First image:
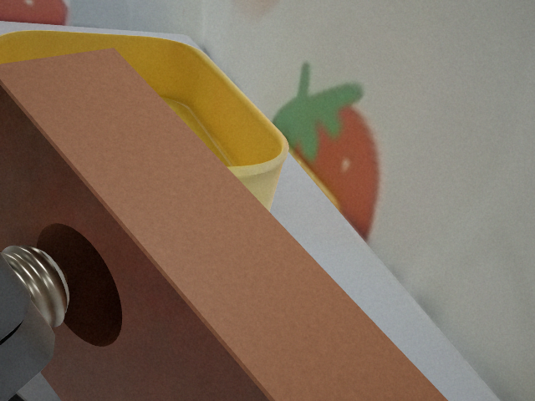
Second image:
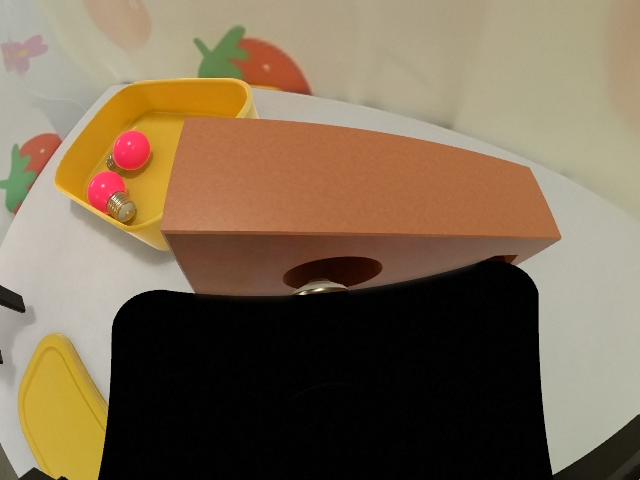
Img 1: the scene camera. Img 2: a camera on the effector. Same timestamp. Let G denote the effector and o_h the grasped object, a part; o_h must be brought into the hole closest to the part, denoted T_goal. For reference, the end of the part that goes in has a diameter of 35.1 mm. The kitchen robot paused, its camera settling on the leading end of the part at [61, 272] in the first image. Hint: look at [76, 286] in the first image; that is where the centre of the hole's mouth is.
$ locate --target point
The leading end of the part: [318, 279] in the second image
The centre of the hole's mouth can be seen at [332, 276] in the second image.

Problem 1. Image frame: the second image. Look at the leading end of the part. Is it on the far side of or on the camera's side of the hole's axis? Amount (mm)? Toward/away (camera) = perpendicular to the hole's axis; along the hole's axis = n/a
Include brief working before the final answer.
The second image: leading end at [318, 279], hole at [332, 276]
The first image: leading end at [61, 272], hole at [76, 286]
Let g be the gap along the axis, d the offset away from the second image's camera, and s the offset to the right in the second image
s ≈ -5.4 mm
In the second image it looks 0.5 mm out along the axis: 0.95 g + 0.31 d + 0.01 s = 0.5
In the first image it looks -5.4 mm across the axis (down is positive): 0.63 d + 0.78 s = -5.4
Solving: g = 1.2 mm, d = -1.9 mm
Final answer: 1.9 mm to the camera's side
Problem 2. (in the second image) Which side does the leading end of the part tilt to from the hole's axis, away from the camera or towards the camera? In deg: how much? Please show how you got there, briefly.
If it were straight, the part would be seen about 72° from end-on
It's seen about 75° from end-on
Its back end leans 75 - 72 = 3° away from the camera, so its leading end points towards the camera
Final answer: 3° towards
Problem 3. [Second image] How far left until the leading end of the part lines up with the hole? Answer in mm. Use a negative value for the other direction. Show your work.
Leading end at [318, 279], hole at [332, 276]
Gap along the axis ≈ 1.1 mm
Pushed straight in, it lands at [317, 276]
Its miss has a component of 15.0 px left
Scale that way ≈ 2.76 px/mm
Offset = 15.0 / 2.76 = 5.4 mm
Final answer: -5.4
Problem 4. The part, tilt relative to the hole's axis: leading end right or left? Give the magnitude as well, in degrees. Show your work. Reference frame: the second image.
Leading end at [318, 279]
10 mm back along its center line: [321, 306]
If it were straight, that would be at [321, 306]
The difference has a component of 0.2 px right
At about 2.87 px/mm, that's 0.2 / 2.87 = 0.1 mm
Its back end leans asin(0.1 / 10) = 1° that way, so its leading end points left
Final answer: 1° left
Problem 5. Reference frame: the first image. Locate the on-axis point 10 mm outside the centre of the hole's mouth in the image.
[44, 302]
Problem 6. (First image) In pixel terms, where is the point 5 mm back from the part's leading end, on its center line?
[45, 280]
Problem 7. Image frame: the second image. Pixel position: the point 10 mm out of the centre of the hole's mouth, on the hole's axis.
[336, 302]
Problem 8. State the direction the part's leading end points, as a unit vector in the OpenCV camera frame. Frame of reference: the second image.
[-0.11, -0.92, 0.38]
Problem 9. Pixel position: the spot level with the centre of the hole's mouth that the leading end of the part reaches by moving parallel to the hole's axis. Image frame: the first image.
[64, 270]
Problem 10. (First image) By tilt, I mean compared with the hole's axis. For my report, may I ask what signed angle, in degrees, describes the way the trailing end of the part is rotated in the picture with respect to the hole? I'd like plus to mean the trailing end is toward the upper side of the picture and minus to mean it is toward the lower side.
-2°
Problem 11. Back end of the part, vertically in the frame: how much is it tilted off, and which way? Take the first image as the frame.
2°, down
